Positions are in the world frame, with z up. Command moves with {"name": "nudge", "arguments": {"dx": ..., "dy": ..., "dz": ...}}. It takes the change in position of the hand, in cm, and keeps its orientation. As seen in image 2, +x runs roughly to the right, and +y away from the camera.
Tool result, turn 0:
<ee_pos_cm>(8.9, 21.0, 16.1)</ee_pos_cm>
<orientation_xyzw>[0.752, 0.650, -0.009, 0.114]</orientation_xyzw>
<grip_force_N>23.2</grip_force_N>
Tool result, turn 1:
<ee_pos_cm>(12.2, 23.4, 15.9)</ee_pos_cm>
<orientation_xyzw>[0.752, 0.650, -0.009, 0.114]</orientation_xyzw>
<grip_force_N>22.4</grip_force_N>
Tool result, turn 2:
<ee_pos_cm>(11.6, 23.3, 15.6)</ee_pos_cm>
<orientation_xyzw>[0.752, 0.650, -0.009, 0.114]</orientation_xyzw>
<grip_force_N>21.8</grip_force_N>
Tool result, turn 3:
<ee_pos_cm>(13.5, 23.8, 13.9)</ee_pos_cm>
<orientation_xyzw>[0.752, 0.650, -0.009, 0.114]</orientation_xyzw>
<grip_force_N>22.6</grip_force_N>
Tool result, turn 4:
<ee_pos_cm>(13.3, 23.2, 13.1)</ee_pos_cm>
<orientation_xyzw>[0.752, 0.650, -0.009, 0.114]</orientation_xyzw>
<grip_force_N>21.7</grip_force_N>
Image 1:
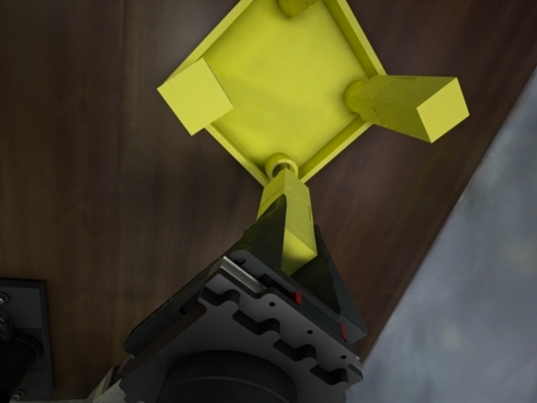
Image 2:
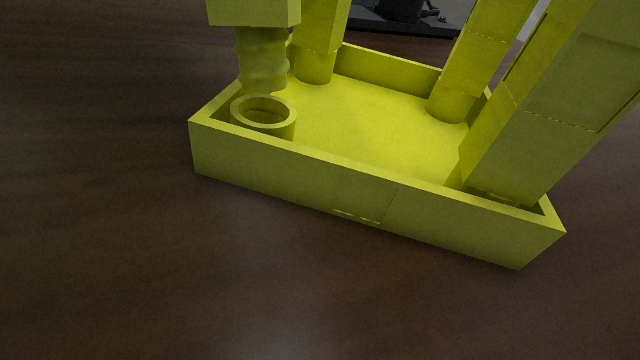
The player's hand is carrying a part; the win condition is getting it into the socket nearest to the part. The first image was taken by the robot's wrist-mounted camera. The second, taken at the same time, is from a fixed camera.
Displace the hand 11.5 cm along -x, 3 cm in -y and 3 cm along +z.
{"name": "nudge", "arguments": {"dx": -11.5, "dy": -3.0, "dz": 3.0}}

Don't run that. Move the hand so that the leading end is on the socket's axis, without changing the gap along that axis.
{"name": "nudge", "arguments": {"dx": 0.0, "dy": 0.1, "dz": 0.0}}
